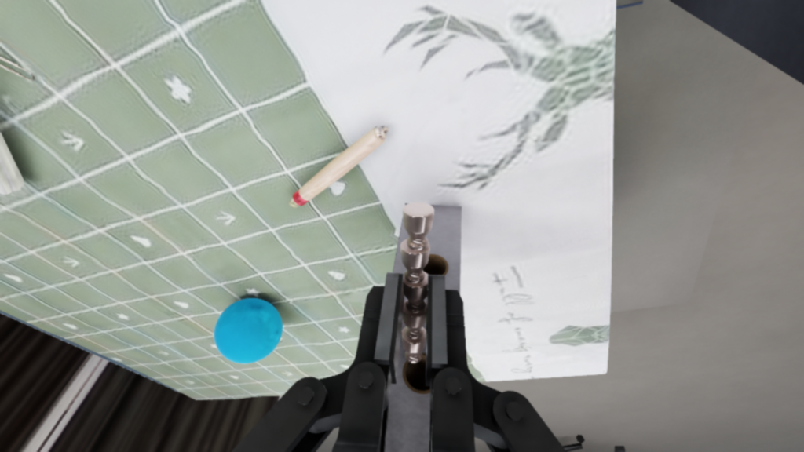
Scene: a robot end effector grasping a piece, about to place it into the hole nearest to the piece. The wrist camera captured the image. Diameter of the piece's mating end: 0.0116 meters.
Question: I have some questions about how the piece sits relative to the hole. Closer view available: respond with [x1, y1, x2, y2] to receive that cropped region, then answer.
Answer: [340, 290, 500, 450]
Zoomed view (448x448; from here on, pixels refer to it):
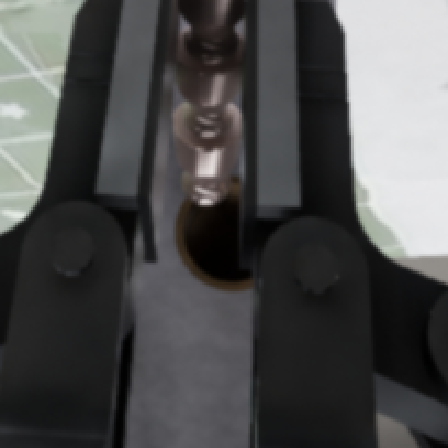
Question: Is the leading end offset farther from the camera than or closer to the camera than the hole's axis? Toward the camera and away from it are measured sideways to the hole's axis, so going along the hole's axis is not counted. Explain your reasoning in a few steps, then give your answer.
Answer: Leading end at x=206, y=187, hole at x=231, y=231
Gap along the axis ≈ 8.6 mm
Pushed straight in, it lands at x=207, y=208
Its miss has a component of 23.3 px farther from the camera
Scale that way ≈ 5.74 px/mm
Offset = 23.3 / 5.74 = 4.1 mm
So: farther
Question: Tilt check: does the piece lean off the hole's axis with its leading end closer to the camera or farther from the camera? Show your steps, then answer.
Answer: Leading end at x=206, y=187
30 mm back along its center line: x=209, y=55
If it were straight, that would be at x=202, y=101
The difference has a component of 50.5 px farther from the camera
At about 5.97 px/mm, that's 50.5 / 5.97 = 8.5 mm
Its rear end leans asin(8.5 / 30) = 16° that way, so its leading end points closer to the camera
So: closer
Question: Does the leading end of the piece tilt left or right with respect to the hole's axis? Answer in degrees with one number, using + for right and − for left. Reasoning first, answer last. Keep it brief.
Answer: Leading end at x=206, y=187
30 mm back along its center line: x=209, y=55
If it were straight, that would be at x=202, y=101
The difference has a component of 8.0 px right
At about 6.57 px/mm, that's 8.0 / 6.57 = 1.2 mm
Its rear end leans asin(1.2 / 30) = 2° that way, so its leading end points left
So: -2
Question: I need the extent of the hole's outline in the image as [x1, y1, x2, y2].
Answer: [183, 183, 280, 282]
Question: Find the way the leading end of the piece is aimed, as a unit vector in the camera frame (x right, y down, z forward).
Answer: [0.00, 0.87, 0.50]
